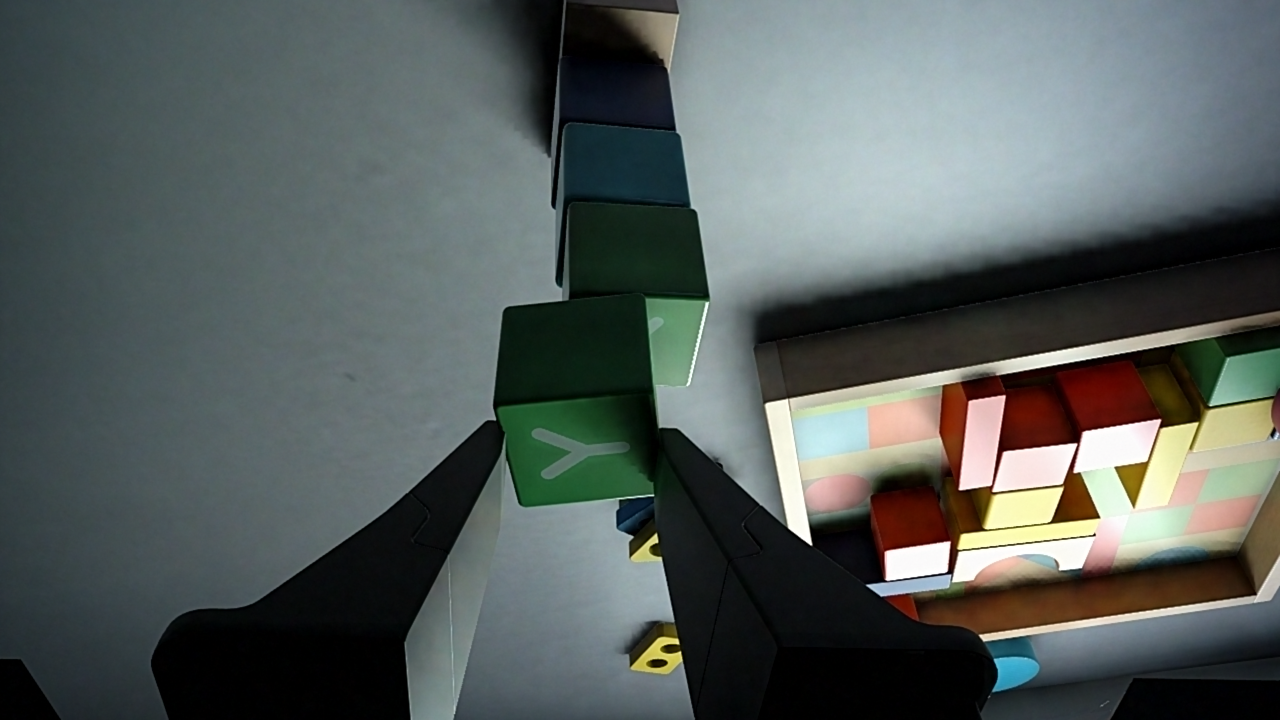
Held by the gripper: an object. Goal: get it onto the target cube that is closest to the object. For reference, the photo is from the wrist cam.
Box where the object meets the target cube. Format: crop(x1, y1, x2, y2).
crop(350, 110, 780, 540)
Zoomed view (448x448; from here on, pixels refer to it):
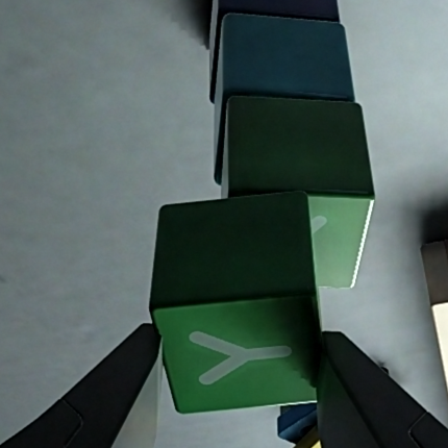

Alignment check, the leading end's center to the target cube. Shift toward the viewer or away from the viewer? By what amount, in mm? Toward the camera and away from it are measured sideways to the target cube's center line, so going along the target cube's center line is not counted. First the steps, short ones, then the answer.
Leading end at (242, 252), target cube at (295, 243)
Gap along the axis ≈ 2.6 mm
Pushed straight on, it lands at (242, 243)
Its miss has a component of 2.6 px toward the viewer
Scale that way ≈ 3.32 px/mm
Offset = 2.6 / 3.32 = 0.8 mm
=> Away, 0.8 mm

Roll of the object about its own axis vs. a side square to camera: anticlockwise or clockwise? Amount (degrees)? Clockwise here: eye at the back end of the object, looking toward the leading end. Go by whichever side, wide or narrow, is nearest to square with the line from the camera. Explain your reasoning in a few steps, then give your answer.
Across its leading end, its midline runs from (170, 259) to (314, 245)
Square to the camera, that would run from (169, 252) to (314, 252)
So it's rolled about 7° anticlockwise
=> Anticlockwise, 7°

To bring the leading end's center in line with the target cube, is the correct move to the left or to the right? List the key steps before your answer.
Leading end at (242, 252), target cube at (295, 243)
Gap along the axis ≈ 2.6 mm
Pushed straight on, it lands at (242, 243)
Its miss has a component of 53.5 px to the left
Scale that way ≈ 4.89 px/mm
Offset = 53.5 / 4.89 = 10.9 mm
=> Right

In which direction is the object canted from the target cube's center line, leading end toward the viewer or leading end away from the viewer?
Away

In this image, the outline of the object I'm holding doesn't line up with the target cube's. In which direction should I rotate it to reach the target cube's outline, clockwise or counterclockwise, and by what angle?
Clockwise, 11°.

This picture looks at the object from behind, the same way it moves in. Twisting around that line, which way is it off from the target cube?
Counterclockwise.

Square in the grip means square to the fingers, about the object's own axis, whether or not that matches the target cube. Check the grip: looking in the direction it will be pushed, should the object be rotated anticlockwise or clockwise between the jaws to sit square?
It should be rotated clockwise between the jaws.

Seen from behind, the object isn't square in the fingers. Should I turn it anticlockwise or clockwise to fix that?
clockwise

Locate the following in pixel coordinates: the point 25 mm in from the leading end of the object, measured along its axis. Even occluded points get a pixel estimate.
(242, 340)

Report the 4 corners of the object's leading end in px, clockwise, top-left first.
(157, 202), (307, 187), (319, 298), (182, 311)

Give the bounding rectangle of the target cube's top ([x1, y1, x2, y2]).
[220, 189, 378, 291]

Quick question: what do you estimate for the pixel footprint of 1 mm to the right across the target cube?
4.9

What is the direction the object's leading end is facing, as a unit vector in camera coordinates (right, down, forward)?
[-0.05, -0.65, 0.76]

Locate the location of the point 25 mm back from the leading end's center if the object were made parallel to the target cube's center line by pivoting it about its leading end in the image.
(244, 352)
